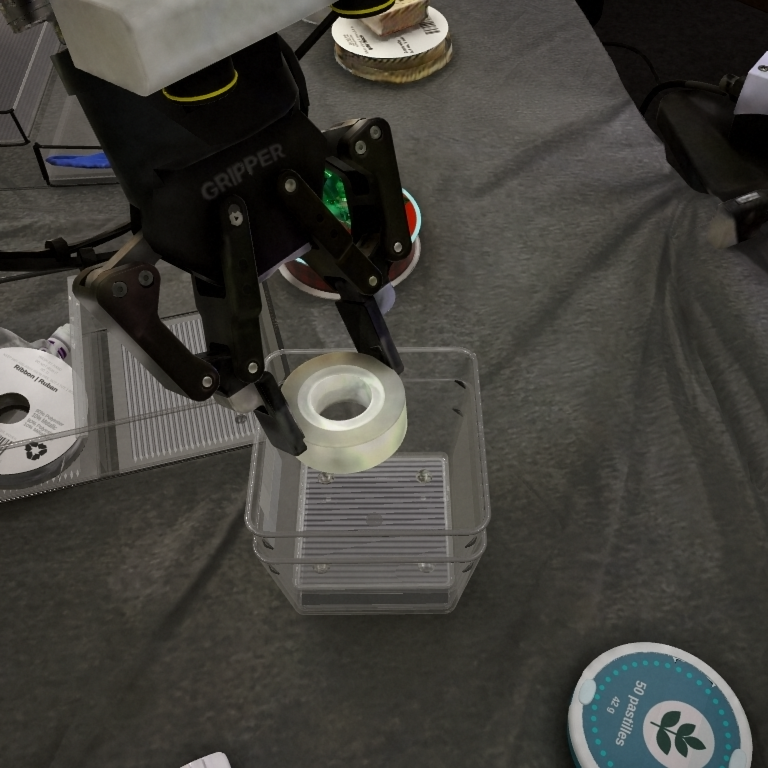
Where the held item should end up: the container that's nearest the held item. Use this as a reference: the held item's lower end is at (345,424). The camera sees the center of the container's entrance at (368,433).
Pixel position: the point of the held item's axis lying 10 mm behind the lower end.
(343,409)
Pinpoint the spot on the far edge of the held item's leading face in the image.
(342,379)
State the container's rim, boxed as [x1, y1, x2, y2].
[247, 349, 487, 531]
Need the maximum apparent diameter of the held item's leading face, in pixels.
123
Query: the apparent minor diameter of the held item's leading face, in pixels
94
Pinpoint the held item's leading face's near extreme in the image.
(349,474)
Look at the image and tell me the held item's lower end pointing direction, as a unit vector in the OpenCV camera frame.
[0.06, 0.67, 0.74]
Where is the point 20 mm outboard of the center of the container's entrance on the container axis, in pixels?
(366,405)
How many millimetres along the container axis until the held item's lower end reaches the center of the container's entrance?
2 mm
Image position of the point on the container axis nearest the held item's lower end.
(368,430)
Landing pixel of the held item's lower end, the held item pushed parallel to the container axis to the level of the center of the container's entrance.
(346,427)
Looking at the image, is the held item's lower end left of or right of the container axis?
Left
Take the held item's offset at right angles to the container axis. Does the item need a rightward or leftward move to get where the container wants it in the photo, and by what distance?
Rightward, 10 mm
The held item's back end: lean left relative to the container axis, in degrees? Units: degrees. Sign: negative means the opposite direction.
2
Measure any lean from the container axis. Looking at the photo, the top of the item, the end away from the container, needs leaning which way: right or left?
right
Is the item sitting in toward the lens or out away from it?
out
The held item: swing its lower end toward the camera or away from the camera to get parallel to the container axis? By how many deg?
3° away
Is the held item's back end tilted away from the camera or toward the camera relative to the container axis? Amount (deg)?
3° away
